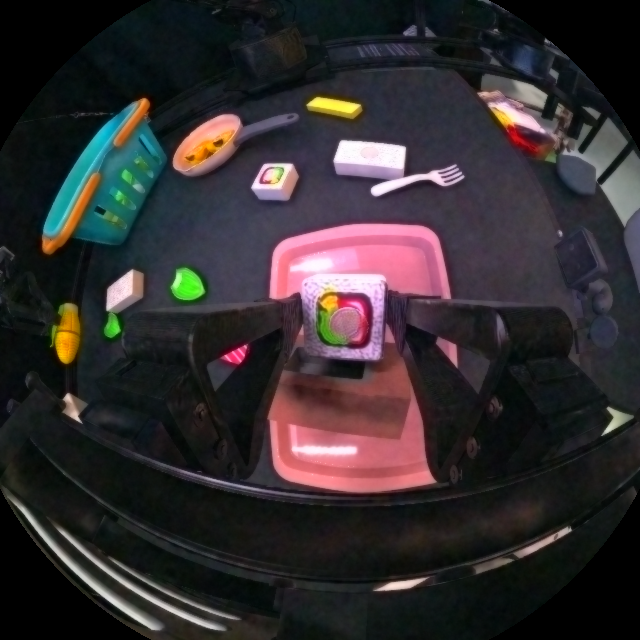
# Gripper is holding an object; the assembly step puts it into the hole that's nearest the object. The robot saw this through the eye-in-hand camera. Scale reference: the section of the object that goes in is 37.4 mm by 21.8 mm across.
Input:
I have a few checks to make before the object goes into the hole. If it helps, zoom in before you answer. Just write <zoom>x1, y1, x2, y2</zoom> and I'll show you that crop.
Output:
<zoom>250, 220, 440, 410</zoom>
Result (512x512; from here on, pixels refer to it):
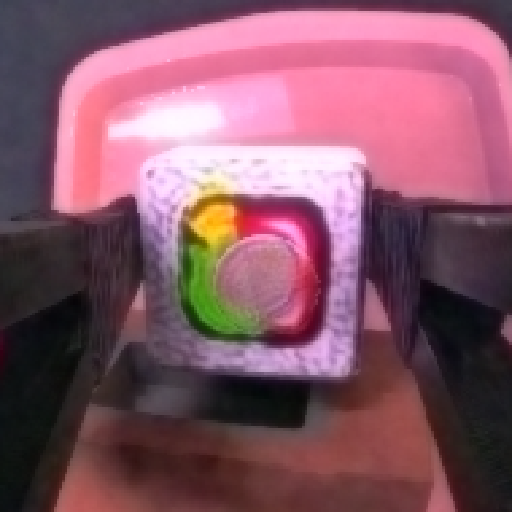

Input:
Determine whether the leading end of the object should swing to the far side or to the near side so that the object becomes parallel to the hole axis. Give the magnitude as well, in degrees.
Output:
far side, 8°

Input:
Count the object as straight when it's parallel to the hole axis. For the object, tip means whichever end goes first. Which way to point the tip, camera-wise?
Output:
Away from the camera.

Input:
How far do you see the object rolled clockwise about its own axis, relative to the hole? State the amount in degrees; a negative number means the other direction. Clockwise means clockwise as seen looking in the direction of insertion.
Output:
-2

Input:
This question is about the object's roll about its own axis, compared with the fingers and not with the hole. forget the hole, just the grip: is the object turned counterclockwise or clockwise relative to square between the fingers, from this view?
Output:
clockwise

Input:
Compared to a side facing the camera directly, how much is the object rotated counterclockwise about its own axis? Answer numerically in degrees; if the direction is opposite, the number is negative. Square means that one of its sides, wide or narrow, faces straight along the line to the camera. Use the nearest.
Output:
-6
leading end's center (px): (257, 356)
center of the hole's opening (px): (206, 382)
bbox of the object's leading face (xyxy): [148, 330, 355, 387]
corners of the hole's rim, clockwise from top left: (128, 340), (315, 359), (302, 431), (86, 404)
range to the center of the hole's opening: 12.9 cm

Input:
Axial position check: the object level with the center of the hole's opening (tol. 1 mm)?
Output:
no
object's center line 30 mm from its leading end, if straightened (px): (260, 202)
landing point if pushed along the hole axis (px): (256, 383)
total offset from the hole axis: 10 mm
